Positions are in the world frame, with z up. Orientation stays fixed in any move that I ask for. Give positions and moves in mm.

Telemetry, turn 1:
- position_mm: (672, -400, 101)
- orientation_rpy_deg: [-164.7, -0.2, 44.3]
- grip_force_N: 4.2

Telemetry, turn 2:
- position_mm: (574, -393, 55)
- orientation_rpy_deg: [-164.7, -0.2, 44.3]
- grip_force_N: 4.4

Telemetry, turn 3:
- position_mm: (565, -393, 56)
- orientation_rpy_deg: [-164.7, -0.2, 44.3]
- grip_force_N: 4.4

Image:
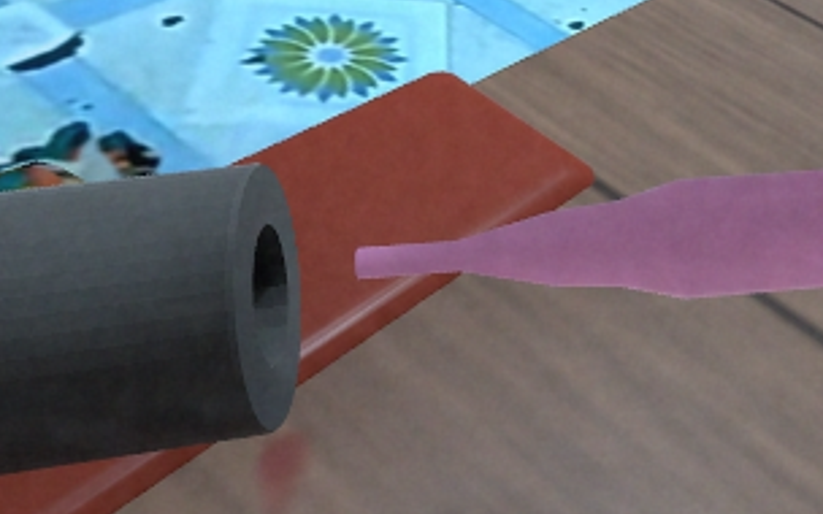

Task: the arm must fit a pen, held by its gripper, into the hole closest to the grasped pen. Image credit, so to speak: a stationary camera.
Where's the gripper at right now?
(565, -393, 56)
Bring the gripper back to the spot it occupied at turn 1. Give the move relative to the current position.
(107, -7, 45)
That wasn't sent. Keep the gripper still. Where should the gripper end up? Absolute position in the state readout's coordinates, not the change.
(565, -393, 56)
